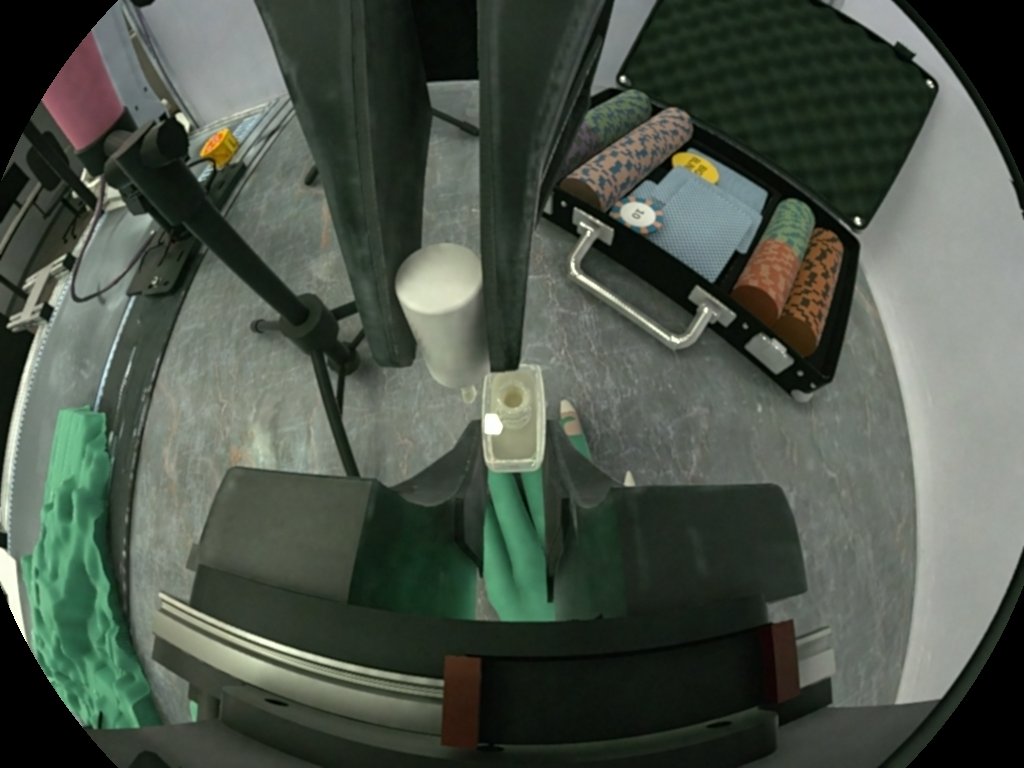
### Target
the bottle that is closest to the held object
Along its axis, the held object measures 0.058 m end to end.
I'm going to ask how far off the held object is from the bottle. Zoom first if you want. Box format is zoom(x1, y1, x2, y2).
zoom(390, 320, 580, 510)
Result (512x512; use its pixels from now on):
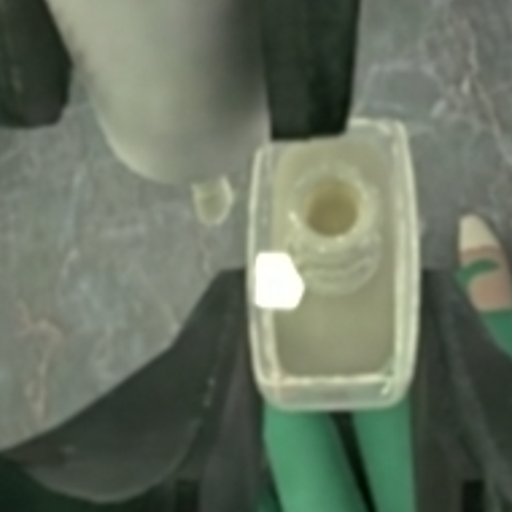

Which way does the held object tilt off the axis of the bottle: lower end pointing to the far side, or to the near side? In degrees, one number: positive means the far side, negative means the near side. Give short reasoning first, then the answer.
Lower end at (217, 214)
30 mm back along its center line: (184, 88)
If it were straight, that would be at (170, 107)
The difference has a component of 14.9 px to the far side
At about 10.65 px/mm, that's 14.9 / 10.65 = 1.4 mm
Its tail end leans asin(1.4 / 30) = 3° that way, so its lower end points to the near side
Final answer: -3

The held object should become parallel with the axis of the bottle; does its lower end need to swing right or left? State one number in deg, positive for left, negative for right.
-3

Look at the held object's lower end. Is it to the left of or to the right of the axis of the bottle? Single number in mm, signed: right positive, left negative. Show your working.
Lower end at (217, 214), bottle at (331, 206)
Gap along the axis ≈ 1.5 mm
Pushed straight in, it lands at (218, 218)
Its miss has a component of 112.4 px left
Scale that way ≈ 8.88 px/mm
Offset = 112.4 / 8.88 = 12.7 mm
Final answer: -12.7
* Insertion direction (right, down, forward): [0.03, 0.34, 0.94]
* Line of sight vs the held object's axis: 22°
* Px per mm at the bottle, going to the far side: 8.5
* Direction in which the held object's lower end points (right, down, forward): [-0.01, 0.39, 0.92]
